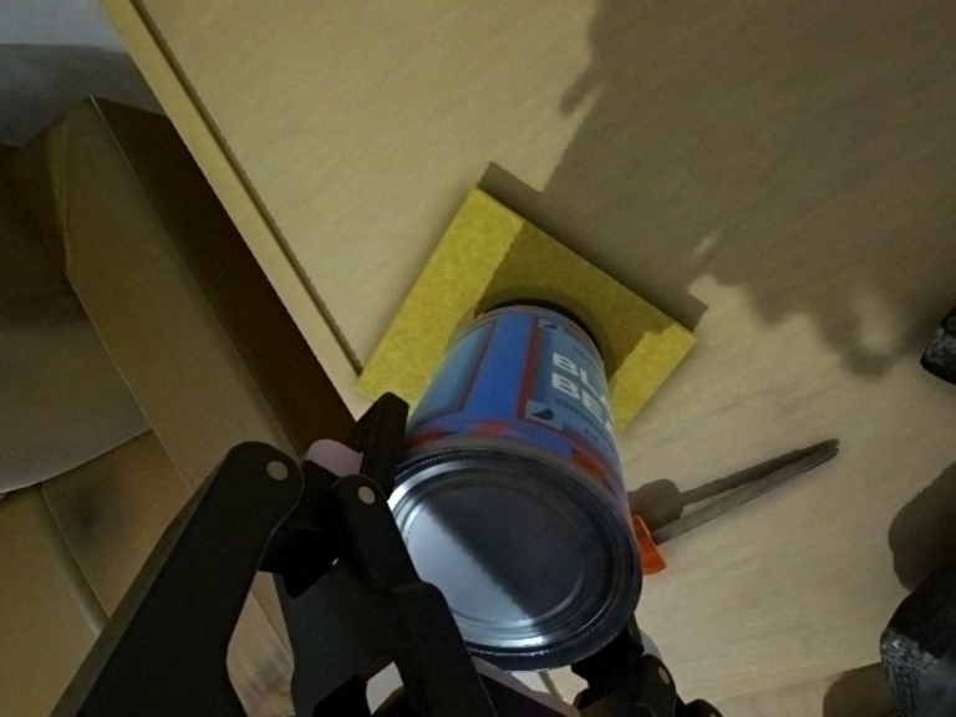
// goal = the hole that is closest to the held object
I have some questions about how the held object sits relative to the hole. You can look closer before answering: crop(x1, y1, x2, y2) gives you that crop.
crop(300, 170, 790, 660)
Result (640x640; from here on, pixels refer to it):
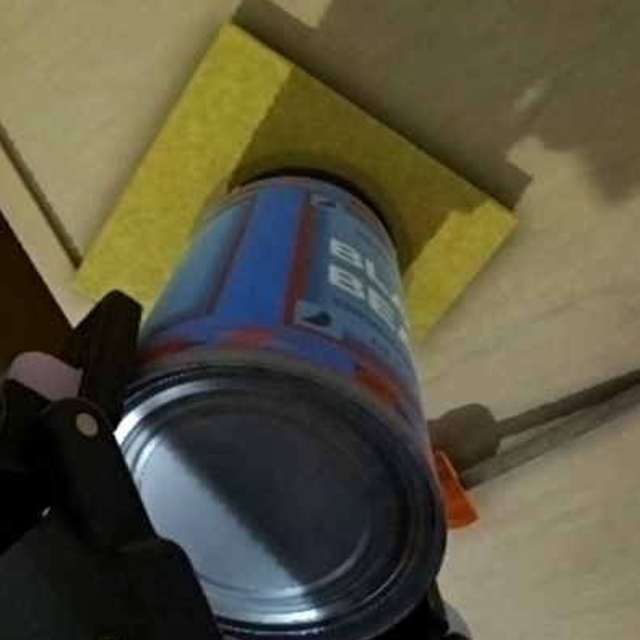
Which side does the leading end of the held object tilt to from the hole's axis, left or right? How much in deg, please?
left, 5°
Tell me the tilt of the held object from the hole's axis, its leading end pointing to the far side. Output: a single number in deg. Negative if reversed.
-9
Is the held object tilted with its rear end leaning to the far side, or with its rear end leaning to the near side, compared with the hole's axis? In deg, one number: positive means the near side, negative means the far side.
-9
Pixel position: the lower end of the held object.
(291, 276)
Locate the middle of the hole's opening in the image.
(296, 263)
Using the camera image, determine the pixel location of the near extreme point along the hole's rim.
(332, 172)
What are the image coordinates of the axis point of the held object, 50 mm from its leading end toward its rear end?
(277, 351)
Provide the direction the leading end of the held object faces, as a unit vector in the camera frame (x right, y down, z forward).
[0.16, -0.38, 0.91]
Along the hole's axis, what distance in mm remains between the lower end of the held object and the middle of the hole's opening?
19.4 mm
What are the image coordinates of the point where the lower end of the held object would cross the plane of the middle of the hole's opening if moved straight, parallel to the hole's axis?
(296, 262)
